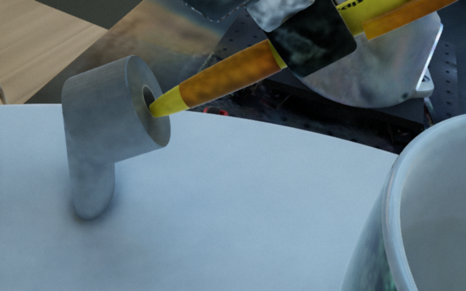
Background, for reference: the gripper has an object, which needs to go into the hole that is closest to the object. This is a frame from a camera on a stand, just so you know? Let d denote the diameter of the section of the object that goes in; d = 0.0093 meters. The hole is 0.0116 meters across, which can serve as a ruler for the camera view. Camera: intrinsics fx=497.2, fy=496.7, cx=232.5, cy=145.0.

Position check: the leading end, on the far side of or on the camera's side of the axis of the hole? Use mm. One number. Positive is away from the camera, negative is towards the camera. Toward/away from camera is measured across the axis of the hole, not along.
-6.0
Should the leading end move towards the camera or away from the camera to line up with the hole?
Away
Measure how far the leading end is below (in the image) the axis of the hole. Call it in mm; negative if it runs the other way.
4.0
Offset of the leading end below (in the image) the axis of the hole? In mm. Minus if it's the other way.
4.0
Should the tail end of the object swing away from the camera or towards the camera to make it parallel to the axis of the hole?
Away
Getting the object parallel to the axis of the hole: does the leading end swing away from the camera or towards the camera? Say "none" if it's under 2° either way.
Towards
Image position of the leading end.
(152, 111)
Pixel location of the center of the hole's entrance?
(150, 101)
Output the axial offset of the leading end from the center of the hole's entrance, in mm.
1.4 mm
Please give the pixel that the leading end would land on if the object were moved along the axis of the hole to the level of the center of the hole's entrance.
(148, 112)
